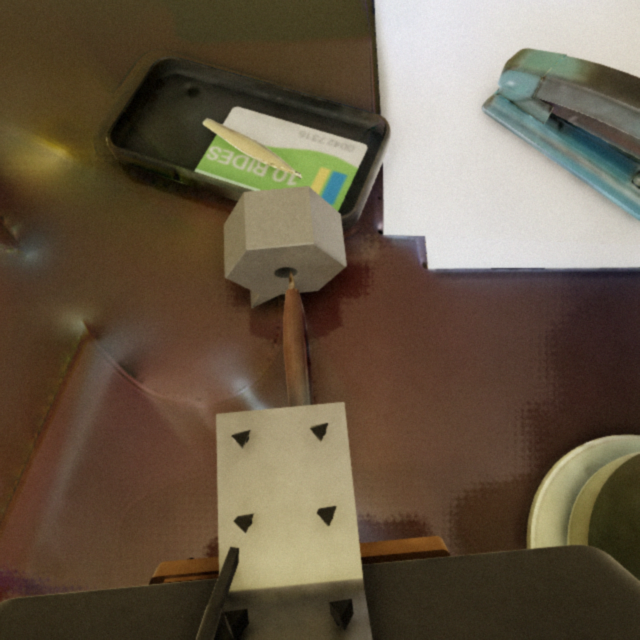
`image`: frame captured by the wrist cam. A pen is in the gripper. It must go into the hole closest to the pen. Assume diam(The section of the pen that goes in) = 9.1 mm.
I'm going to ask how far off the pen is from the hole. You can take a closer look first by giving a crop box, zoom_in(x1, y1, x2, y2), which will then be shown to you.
zoom_in(230, 260, 330, 360)
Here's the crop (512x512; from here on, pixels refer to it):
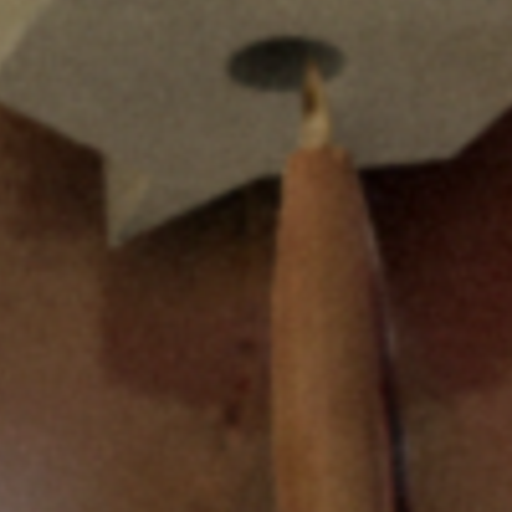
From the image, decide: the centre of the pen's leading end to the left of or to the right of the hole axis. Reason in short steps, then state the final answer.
Leading end at (311, 60), hole at (286, 65)
Gap along the axis ≈ 2.9 mm
Pushed straight in, it lands at (309, 29)
Its miss has a component of 25.8 px to the right
Scale that way ≈ 12.04 px/mm
Offset = 25.8 / 12.04 = 2.1 mm
=> right
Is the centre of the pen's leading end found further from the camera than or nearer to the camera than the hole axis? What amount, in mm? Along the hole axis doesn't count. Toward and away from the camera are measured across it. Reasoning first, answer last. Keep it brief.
Leading end at (311, 60), hole at (286, 65)
Gap along the axis ≈ 2.9 mm
Pushed straight in, it lands at (309, 29)
Its miss has a component of 34.4 px nearer to the camera
Scale that way ≈ 5.44 px/mm
Offset = 34.4 / 5.44 = 6.3 mm
=> nearer, 6.3 mm
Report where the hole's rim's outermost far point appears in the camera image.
(288, 91)
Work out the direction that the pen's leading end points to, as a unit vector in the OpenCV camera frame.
[-0.09, -0.96, 0.28]
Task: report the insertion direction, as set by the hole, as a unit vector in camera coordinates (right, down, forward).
[-0.09, -0.93, 0.35]
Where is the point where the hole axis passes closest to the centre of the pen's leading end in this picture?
(288, 96)
